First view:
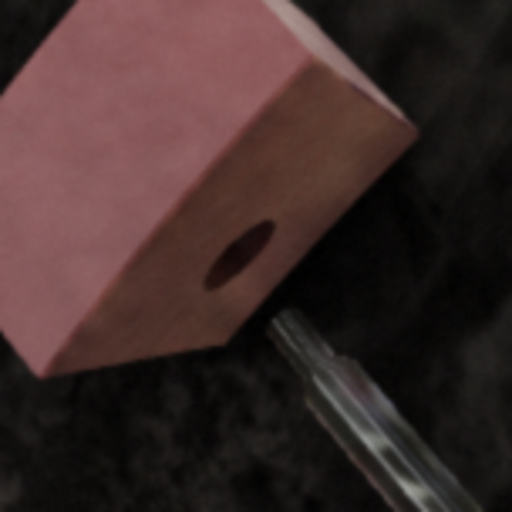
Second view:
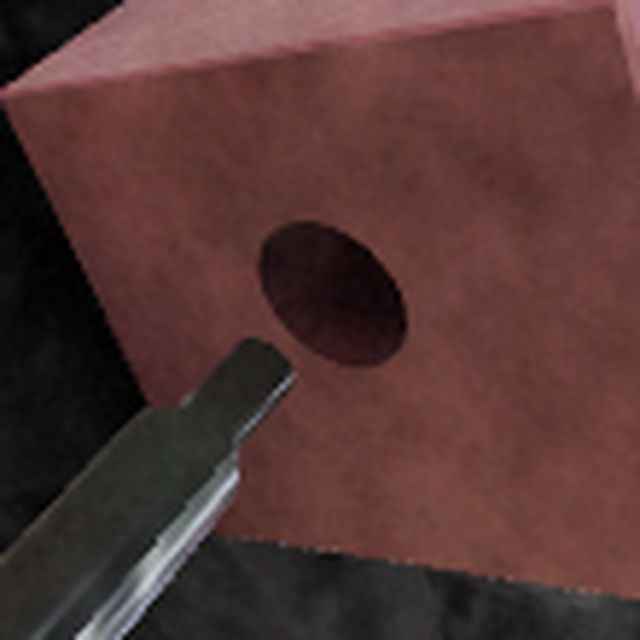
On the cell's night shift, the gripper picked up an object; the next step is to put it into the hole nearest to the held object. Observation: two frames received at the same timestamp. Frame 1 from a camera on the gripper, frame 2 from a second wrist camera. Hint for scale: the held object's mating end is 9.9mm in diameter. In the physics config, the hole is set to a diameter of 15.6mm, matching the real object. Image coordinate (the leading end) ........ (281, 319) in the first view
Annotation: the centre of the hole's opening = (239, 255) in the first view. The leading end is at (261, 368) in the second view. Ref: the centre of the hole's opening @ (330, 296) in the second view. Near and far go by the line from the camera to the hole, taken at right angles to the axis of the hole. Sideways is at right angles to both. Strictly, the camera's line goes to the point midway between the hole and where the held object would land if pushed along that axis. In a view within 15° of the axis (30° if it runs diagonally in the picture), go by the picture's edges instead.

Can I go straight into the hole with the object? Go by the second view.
Not yet. Swing the object's rear end 2° to the left and 7° away from the viewer, pivoting on its leading end. Move the object 3 mm away from the viewer. Then push it straight in.
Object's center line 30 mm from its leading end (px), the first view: (400, 465)
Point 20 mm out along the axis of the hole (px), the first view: (320, 343)
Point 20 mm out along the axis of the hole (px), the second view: (201, 429)
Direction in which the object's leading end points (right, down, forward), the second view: [0.50, -0.57, 0.65]
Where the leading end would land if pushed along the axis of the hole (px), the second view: (344, 283)
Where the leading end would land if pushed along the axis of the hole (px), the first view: (228, 261)
